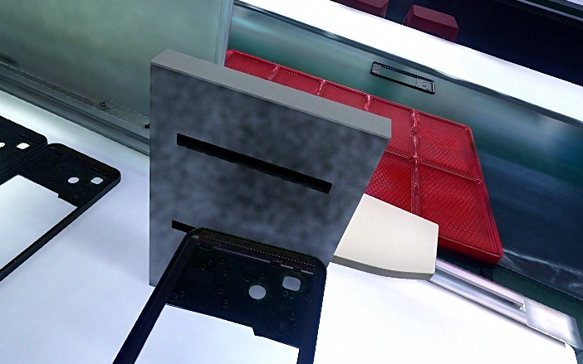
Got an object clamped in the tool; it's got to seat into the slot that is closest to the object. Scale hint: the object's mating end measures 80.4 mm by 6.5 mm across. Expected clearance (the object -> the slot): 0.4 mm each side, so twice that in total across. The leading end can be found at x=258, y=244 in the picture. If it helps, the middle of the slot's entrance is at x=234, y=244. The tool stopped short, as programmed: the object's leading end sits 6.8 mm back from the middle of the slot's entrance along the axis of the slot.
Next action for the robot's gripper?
Roll the object 5° clockwise, as seen from its tail end. Move the object 13.0 mm left and 16.7 mm to the far side. Then slide it straight in.
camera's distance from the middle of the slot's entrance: 24.0 cm
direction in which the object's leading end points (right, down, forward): [0.21, -0.58, 0.78]
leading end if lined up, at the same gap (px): x=230, y=253
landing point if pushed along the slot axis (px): x=261, y=235
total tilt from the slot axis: 1°
